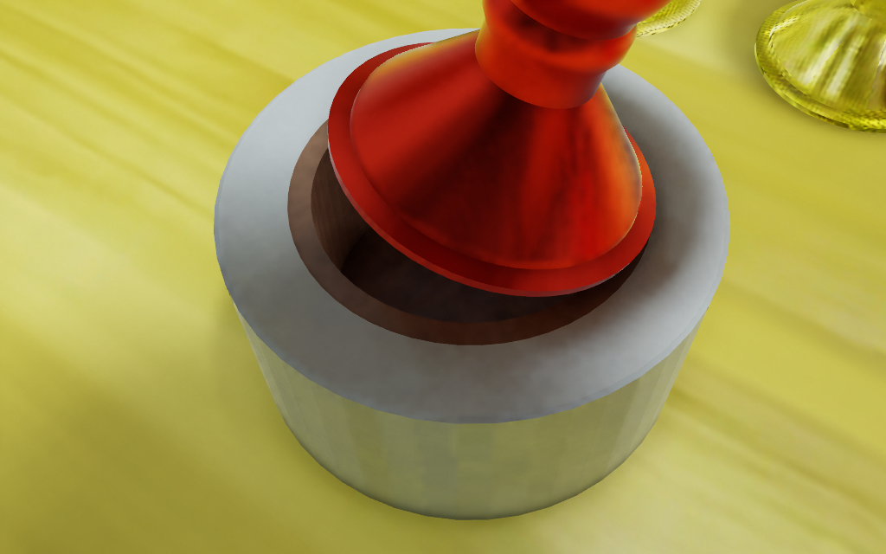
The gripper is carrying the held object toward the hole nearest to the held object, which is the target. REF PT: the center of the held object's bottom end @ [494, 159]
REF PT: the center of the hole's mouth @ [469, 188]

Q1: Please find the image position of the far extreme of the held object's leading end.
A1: [494, 56]

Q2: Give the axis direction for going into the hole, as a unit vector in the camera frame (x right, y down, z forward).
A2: [0.02, 0.58, 0.82]

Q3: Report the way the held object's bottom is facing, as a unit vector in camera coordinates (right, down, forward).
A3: [-0.26, 0.59, 0.76]

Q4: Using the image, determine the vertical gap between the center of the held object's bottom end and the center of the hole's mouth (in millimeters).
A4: 12.3 mm

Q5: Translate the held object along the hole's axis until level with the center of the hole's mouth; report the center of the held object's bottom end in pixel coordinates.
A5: [492, 202]

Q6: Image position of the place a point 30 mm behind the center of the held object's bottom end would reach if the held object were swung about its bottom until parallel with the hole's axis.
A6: [501, 29]

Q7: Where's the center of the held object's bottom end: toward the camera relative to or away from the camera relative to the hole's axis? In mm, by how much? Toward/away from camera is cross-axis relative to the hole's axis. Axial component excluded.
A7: toward, 3.6 mm

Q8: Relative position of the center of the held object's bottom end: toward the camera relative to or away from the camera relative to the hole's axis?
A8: toward

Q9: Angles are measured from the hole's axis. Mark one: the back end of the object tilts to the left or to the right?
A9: right

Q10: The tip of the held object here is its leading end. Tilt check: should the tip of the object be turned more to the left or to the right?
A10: right

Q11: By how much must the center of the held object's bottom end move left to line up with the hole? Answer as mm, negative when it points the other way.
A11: 4.8

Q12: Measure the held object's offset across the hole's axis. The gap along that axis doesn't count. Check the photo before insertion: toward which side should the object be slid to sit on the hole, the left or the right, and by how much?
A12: The left, 4.8 mm

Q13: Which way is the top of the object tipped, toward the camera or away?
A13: away

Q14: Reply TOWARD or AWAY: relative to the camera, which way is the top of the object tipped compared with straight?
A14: AWAY
